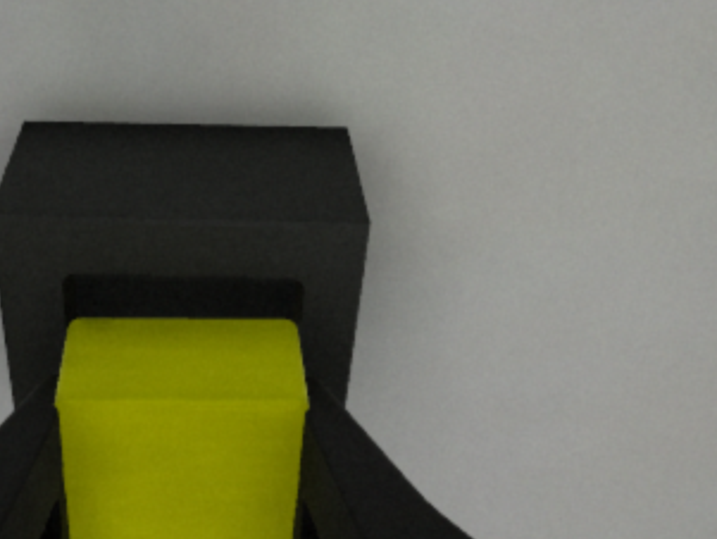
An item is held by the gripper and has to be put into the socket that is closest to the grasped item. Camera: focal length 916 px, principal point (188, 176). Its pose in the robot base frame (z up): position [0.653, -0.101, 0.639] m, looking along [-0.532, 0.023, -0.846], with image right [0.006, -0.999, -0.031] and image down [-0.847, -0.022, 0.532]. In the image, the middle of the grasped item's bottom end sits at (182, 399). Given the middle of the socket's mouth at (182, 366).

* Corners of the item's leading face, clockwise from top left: (67, 314), (297, 315), (284, 475), (81, 474)
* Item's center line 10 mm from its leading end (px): (182, 459)
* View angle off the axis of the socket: 44 deg
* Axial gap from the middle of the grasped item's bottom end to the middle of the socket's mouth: 0.4 cm
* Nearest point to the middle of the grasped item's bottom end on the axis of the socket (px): (181, 387)
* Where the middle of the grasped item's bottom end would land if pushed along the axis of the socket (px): (183, 379)
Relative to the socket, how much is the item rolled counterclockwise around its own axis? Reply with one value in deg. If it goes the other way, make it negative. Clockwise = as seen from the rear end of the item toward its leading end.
0
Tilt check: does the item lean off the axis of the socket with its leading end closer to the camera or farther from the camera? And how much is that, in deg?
Farther, 1 deg
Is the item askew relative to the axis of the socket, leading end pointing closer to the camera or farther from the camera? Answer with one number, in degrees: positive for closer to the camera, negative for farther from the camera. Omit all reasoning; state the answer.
-1
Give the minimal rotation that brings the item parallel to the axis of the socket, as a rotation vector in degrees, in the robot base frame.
[-2, -1, 0]
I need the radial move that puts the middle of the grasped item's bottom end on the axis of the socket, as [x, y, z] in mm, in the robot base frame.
[2.2, 0.2, 0.0]
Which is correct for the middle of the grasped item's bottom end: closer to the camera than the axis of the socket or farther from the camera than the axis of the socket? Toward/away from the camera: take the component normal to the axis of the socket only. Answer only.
Farther
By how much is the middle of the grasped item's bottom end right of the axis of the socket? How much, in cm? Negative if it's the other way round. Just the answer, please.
0.0
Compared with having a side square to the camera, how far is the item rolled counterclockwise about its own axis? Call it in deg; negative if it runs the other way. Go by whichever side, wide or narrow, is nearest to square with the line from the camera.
1
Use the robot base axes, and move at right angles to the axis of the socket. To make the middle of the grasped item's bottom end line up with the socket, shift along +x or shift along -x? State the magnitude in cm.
+x, 0.2 cm
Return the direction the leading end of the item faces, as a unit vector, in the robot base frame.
[-0.02, 0.03, -1.00]
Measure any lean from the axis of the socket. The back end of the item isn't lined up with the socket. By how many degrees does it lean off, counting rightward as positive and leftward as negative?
+2°
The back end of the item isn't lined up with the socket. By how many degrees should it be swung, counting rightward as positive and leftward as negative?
-2°
